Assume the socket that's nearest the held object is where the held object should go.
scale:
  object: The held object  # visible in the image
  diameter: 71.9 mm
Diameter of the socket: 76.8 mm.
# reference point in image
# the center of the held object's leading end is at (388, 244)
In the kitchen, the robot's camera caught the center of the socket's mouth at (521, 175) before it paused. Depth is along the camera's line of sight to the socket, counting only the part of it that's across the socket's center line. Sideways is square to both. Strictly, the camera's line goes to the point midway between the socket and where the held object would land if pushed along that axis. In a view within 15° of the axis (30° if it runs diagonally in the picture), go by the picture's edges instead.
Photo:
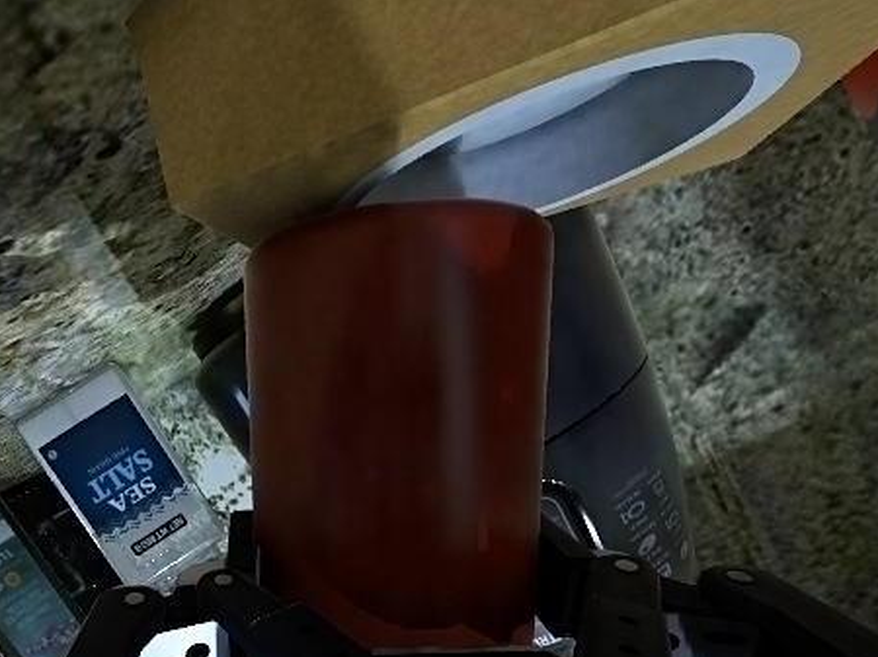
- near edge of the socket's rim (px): (539, 100)
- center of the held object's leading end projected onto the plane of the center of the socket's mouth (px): (384, 220)

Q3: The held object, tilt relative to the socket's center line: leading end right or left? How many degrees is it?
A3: 9° right

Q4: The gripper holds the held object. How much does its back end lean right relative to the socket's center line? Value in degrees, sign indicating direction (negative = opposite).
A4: -9
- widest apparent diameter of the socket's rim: 432 px
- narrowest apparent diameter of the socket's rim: 101 px
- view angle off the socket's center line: 75°
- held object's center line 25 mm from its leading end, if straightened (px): (404, 346)
